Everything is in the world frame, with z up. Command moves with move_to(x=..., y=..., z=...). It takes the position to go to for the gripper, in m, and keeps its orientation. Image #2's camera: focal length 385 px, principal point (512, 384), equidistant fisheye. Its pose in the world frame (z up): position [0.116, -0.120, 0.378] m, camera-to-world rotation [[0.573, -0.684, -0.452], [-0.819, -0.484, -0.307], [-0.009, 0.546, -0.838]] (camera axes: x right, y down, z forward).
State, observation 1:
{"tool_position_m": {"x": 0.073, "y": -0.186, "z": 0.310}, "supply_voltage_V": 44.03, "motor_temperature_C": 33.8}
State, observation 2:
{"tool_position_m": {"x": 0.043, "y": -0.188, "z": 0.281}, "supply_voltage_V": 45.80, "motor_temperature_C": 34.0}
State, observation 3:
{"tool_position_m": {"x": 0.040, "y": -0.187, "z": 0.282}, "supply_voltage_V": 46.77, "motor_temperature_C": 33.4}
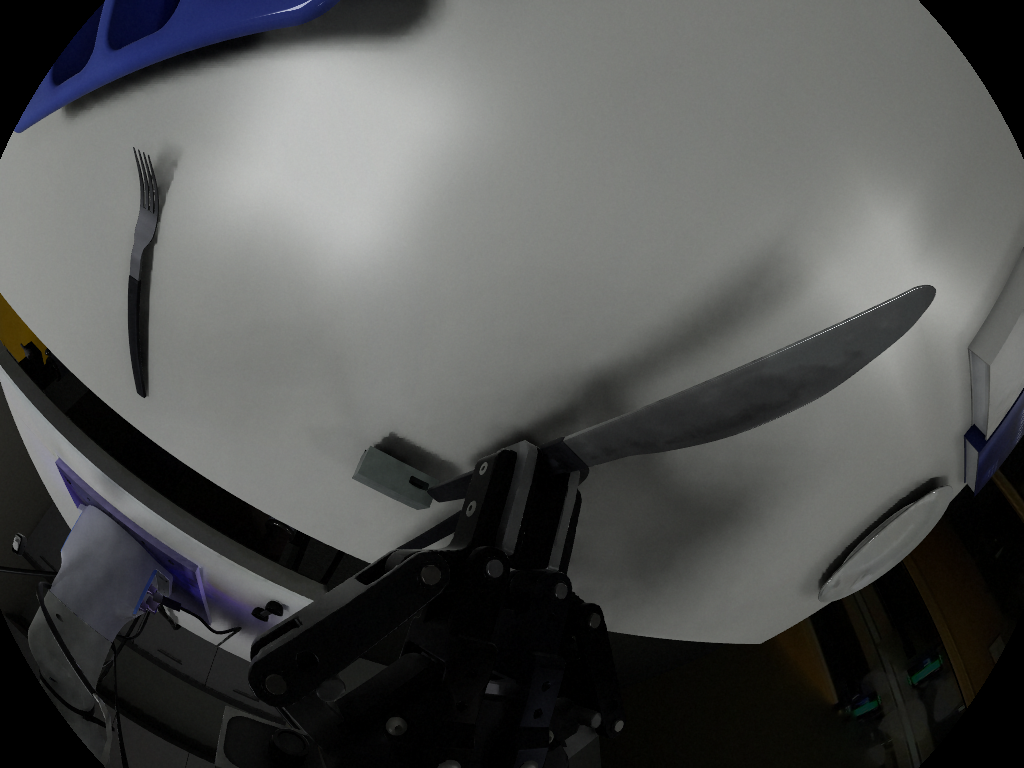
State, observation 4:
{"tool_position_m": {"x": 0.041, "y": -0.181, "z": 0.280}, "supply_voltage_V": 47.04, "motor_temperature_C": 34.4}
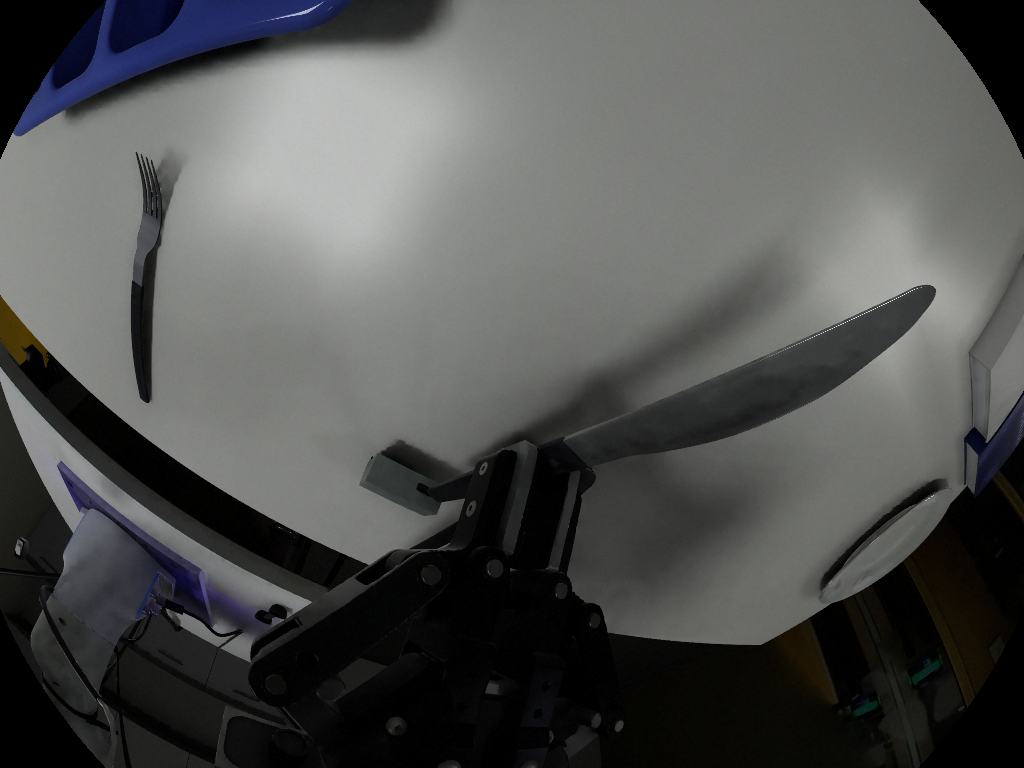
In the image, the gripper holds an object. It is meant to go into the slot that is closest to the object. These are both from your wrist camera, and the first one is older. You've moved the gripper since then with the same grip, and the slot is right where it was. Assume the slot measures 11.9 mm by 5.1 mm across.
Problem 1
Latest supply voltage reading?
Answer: 47.04 V
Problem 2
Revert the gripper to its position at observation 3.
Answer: move_to(x=0.040, y=-0.187, z=0.282)
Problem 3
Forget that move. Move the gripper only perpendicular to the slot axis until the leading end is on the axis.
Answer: move_to(x=0.042, y=-0.179, z=0.277)
